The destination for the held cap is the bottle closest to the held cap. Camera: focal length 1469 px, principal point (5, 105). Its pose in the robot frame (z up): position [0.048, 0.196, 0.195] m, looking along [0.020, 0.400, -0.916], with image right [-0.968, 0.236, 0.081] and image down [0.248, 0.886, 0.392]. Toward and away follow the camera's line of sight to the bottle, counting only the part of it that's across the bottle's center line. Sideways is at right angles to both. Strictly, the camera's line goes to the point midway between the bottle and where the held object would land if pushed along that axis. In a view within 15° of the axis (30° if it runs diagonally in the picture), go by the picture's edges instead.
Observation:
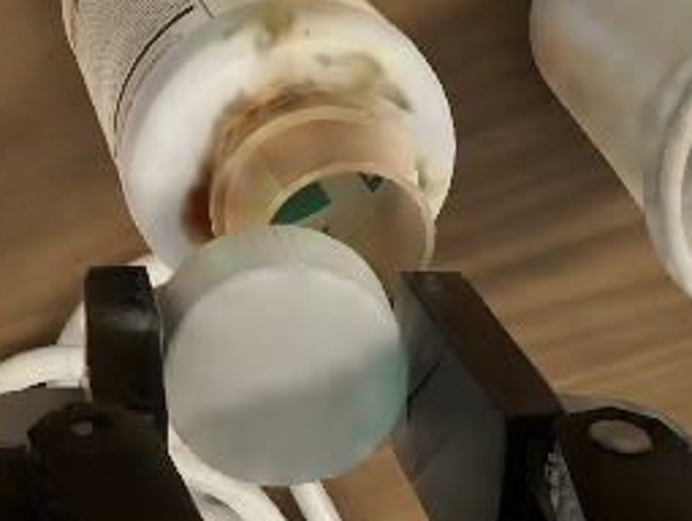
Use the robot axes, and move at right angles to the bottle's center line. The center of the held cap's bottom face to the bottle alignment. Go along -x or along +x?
-x
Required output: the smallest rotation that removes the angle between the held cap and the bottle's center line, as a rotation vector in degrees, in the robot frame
[-7, -5, 0]
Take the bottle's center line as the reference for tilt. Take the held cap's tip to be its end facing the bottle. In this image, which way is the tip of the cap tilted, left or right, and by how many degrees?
Right, 3 degrees
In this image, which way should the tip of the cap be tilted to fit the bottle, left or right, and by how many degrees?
Left, 3 degrees
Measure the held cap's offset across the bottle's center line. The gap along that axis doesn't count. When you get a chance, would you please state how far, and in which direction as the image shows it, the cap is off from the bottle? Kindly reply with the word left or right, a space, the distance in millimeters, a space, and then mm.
left 11.9 mm
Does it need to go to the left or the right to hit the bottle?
right
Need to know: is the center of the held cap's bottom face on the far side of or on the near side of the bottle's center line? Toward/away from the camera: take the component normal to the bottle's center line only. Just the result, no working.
far side
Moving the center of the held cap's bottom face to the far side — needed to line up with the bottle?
no
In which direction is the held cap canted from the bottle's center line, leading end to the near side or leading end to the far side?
far side
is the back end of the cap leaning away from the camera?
no
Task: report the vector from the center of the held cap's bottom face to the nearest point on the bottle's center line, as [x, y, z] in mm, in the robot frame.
[-10.6, -6.6, 0.0]
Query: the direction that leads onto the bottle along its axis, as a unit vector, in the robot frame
[0.00, 0.00, -1.00]
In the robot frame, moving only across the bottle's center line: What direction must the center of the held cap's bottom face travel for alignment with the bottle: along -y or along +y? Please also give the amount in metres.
-y, 0.0066 m
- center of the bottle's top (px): (344, 248)
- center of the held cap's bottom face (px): (269, 334)
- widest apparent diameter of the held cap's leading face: 242 px
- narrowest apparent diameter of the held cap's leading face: 215 px
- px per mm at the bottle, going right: 8.9
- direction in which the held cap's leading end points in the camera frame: [0.03, -0.30, 0.95]
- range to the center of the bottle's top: 17.2 cm
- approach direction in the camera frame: [-0.08, -0.39, 0.92]
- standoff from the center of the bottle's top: 0.0032 m
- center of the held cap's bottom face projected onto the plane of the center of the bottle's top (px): (263, 319)
